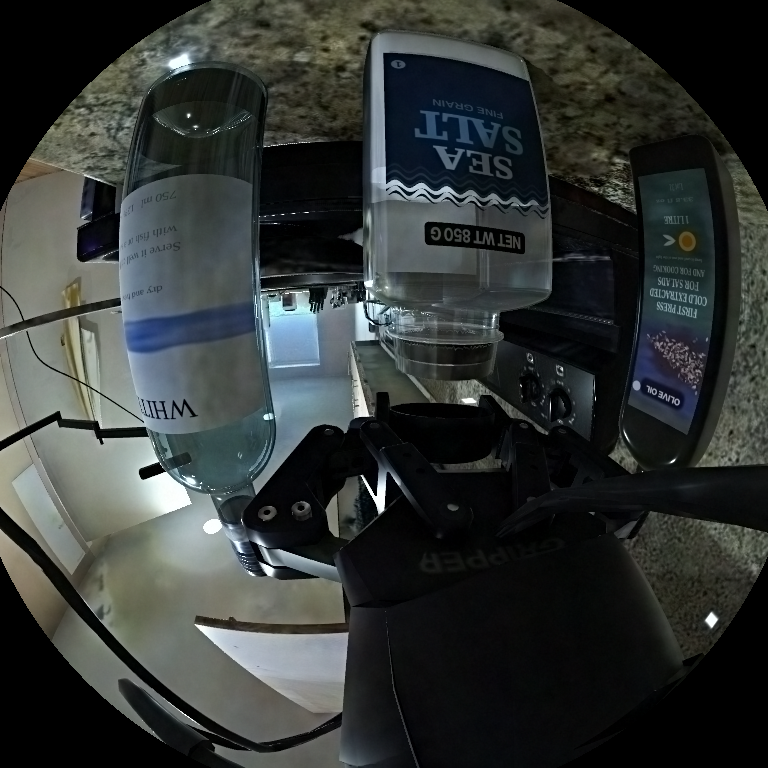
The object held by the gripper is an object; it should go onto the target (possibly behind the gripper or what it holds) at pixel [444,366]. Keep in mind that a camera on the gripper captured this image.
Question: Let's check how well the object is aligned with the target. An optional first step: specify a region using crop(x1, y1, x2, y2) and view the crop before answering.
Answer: crop(310, 310, 520, 520)
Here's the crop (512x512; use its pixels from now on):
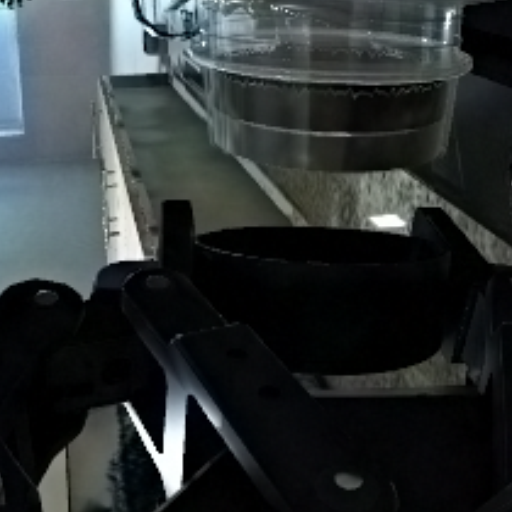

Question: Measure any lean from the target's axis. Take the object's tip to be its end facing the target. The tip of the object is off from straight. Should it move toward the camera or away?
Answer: toward

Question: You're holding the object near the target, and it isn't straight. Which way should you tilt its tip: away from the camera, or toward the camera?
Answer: toward

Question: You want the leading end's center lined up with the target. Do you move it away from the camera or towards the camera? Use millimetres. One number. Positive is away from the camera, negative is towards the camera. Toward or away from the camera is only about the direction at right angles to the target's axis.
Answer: +2
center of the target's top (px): (327, 137)
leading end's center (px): (320, 242)
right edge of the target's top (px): (446, 144)
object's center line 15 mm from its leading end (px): (316, 311)
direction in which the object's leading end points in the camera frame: [0.03, -1.00, -0.06]
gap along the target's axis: 22 mm
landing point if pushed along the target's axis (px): (326, 140)
